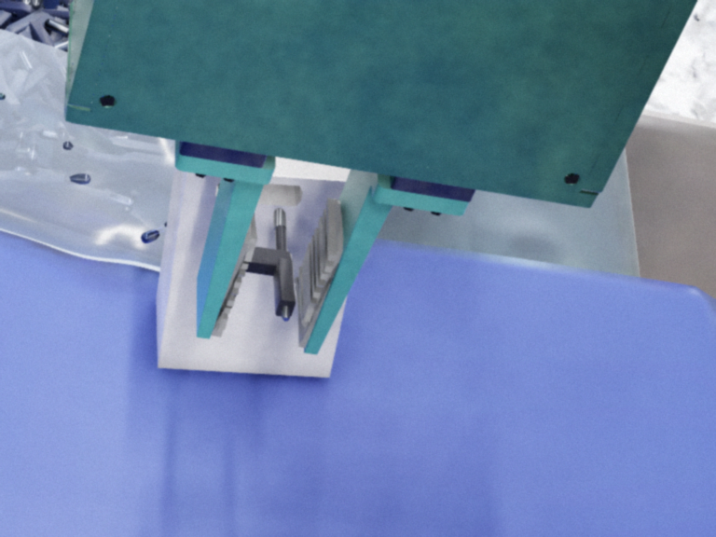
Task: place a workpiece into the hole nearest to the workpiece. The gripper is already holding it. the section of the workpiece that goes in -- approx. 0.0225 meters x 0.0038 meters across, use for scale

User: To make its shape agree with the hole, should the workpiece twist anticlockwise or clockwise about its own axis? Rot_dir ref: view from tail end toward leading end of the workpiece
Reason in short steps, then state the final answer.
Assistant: Across its leading end, its midline runs from (216, 200) to (284, 211)
Matched to the hole, that would run from (215, 203) to (285, 208)
So it's rolled about 6° clockwise
=> Anticlockwise
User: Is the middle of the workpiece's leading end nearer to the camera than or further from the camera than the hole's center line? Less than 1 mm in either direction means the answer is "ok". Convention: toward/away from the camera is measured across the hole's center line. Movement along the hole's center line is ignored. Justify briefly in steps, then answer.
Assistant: Leading end at (250, 206), hole at (259, 193)
Gap along the axis ≈ 2.8 mm
Pushed straight in, it lands at (250, 200)
Its miss has a component of 6.0 px further from the camera
Scale that way ≈ 2.33 px/mm
Offset = 6.0 / 2.33 = 2.6 mm
=> Further
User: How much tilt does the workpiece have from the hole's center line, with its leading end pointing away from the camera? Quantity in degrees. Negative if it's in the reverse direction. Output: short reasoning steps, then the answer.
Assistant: If it were straight, the workpiece would be seen about 42° from end-on
It's seen about 42° from end-on
Its tail end leans 42 - 42 = 0°
=> 0
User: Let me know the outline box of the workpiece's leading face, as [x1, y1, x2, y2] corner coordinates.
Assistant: [216, 197, 284, 214]
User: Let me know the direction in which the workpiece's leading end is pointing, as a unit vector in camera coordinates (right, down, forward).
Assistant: [-0.07, -0.69, 0.72]
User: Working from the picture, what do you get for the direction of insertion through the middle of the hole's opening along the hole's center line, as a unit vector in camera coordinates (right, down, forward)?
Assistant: [-0.08, -0.69, 0.72]
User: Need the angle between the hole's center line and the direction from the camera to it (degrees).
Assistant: 42
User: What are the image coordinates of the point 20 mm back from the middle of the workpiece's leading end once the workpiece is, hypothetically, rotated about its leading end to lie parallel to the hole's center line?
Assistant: (253, 248)
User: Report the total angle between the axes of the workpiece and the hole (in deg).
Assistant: 1
